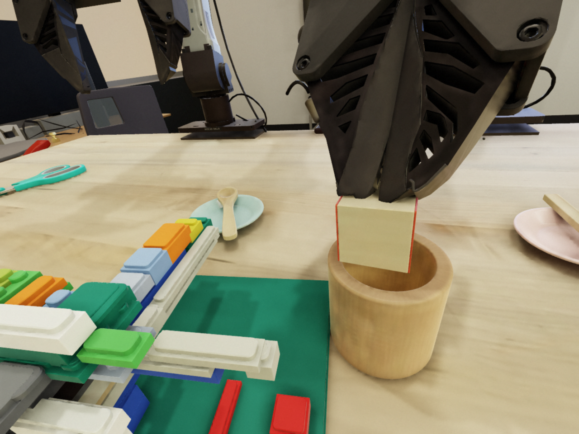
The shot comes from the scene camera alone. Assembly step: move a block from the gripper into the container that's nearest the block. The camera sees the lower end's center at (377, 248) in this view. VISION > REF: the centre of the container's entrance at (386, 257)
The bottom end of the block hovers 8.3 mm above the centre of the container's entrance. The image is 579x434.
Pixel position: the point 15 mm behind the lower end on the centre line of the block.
(378, 221)

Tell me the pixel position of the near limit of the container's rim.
(384, 289)

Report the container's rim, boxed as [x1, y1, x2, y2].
[341, 232, 435, 290]

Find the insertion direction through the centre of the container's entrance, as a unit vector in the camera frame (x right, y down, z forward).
[0.10, 0.85, 0.51]

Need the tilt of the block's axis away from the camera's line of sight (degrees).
54

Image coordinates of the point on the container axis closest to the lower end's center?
(388, 243)

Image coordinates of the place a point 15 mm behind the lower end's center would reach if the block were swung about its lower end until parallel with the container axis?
(379, 221)

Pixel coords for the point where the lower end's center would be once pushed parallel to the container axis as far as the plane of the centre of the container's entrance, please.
(376, 261)

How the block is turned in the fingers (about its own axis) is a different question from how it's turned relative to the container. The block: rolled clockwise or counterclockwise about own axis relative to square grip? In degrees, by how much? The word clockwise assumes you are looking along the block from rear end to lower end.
10 degrees counterclockwise

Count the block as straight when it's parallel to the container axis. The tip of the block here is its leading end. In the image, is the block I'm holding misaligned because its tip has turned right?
Yes

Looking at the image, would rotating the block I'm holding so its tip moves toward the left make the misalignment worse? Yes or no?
No

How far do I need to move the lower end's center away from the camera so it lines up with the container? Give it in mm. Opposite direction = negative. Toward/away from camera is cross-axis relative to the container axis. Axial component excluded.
+4.6

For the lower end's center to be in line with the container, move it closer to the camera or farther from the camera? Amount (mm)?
4.6 mm farther

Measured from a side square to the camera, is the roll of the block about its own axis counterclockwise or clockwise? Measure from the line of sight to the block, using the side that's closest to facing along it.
clockwise

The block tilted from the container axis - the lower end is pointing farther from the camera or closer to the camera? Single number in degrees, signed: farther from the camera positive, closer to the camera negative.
-2

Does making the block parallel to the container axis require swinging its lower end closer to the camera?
no

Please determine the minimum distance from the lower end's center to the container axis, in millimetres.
6.6
